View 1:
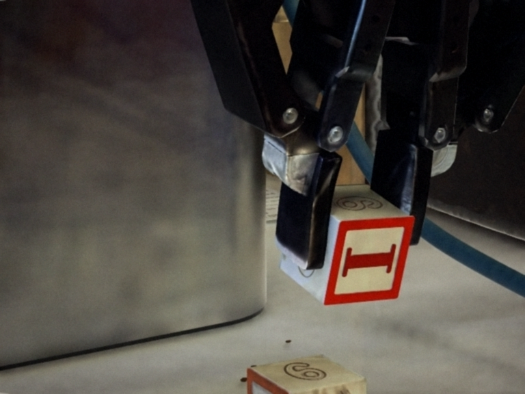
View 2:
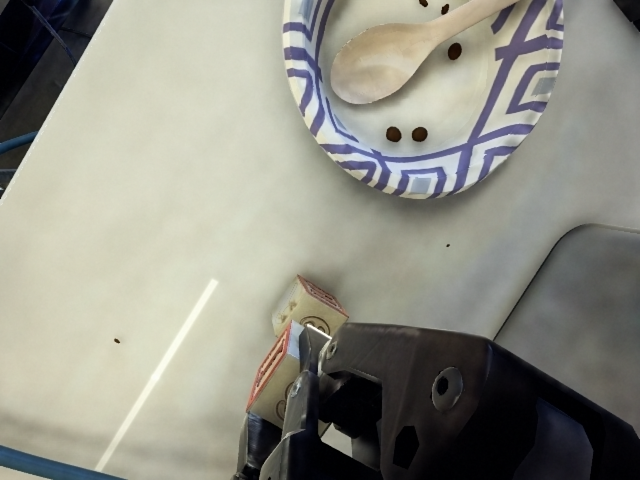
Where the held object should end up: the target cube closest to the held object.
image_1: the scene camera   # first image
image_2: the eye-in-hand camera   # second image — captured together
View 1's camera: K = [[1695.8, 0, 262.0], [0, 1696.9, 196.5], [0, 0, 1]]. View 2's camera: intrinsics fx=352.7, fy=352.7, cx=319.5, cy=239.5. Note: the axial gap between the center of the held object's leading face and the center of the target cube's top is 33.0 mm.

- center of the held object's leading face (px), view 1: (337, 283)
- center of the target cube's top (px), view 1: (306, 372)
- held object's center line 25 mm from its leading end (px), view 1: (350, 214)
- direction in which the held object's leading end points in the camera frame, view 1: [-0.15, 0.93, 0.33]
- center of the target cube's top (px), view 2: (313, 326)
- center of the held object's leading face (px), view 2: (302, 361)
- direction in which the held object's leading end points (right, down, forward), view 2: [-0.02, -0.18, 0.98]
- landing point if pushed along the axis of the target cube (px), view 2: (292, 329)
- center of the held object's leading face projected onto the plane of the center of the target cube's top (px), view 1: (337, 377)
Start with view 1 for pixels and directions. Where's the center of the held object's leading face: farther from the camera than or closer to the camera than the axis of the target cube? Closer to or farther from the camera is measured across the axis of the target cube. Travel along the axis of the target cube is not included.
closer
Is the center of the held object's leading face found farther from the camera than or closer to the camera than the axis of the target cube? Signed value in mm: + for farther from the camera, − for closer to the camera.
-5
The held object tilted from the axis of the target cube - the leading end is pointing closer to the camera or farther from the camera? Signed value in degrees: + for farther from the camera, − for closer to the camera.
6
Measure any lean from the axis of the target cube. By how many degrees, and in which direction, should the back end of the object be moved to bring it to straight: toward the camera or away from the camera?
6°, away from the camera
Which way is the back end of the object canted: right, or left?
It's canted right.
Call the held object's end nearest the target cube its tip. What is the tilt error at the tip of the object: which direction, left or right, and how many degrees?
Left, 9°
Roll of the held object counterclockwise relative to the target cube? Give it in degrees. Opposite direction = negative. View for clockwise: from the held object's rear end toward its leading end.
1
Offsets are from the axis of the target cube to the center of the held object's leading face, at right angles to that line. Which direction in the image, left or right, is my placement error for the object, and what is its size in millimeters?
Right, 11 mm
